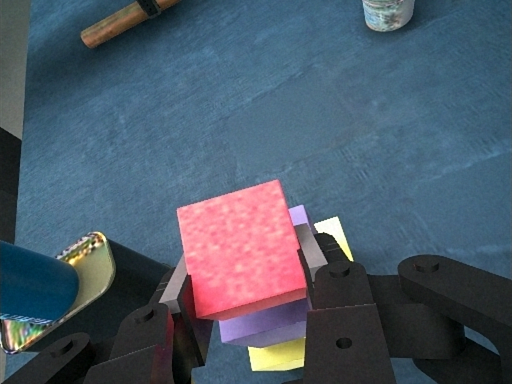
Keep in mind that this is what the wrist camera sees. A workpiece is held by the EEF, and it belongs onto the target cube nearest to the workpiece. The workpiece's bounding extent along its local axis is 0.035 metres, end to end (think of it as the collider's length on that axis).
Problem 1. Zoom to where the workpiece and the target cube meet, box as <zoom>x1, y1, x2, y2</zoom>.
<zoom>150, 94, 440, 384</zoom>
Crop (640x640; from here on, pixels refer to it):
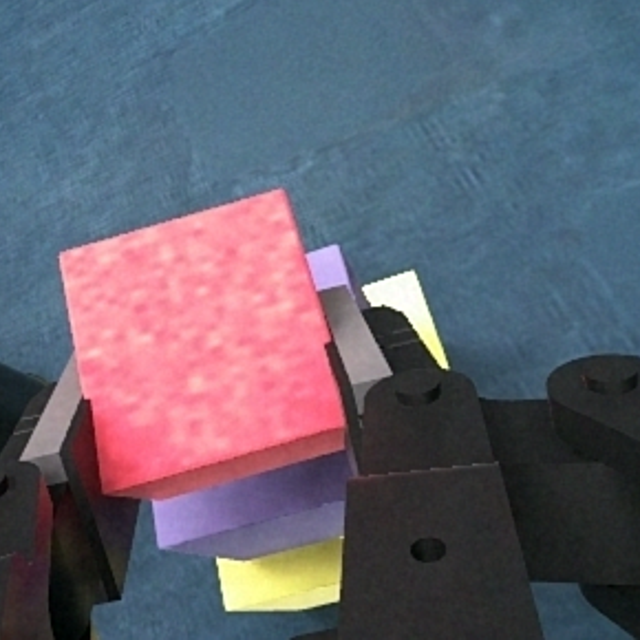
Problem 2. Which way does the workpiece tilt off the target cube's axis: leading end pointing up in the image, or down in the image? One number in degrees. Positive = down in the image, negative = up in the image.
-6
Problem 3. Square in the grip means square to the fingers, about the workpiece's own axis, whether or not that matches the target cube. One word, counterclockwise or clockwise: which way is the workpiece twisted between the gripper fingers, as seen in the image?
counterclockwise
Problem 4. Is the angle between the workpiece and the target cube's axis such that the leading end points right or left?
left
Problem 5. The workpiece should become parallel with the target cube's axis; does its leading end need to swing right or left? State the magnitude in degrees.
right, 12°
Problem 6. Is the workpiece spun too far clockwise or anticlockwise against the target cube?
anticlockwise
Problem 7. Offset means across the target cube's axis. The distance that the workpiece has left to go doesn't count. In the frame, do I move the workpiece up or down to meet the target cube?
up
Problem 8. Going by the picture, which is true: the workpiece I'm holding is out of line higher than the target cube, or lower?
lower
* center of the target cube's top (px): [252, 387]
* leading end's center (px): [230, 375]
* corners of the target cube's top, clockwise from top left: [126, 312], [338, 241], [411, 483], [155, 550]
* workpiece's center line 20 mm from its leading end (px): [213, 353]
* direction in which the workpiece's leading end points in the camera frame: [0.13, 0.37, 0.92]
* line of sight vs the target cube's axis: 23°
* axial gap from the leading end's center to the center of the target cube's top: 16 mm
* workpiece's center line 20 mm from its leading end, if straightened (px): [188, 343]
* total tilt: 13°
